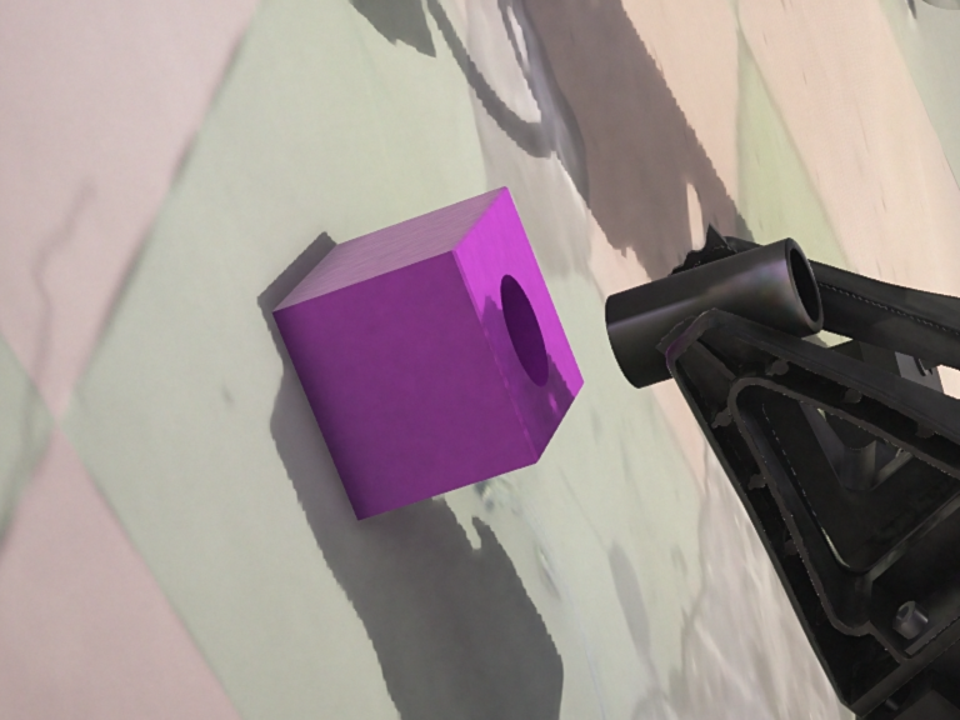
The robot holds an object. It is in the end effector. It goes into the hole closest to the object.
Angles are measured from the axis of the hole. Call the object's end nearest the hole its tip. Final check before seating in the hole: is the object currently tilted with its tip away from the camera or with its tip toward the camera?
It is tilted with its tip 3° away from the camera.
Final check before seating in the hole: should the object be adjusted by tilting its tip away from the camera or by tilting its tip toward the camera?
It should be adjusted by tilting its tip 3° toward the camera.
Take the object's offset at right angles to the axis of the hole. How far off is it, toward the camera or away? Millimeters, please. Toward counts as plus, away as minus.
+1.7 mm
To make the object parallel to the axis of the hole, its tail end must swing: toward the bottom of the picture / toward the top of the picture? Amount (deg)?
Up, 1 deg
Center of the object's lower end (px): (623, 342)
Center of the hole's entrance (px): (524, 330)
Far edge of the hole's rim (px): (539, 326)
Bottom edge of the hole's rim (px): (543, 387)
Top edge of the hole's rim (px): (505, 274)
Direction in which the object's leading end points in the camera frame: [-0.90, 0.29, 0.33]
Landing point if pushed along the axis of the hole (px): (535, 371)
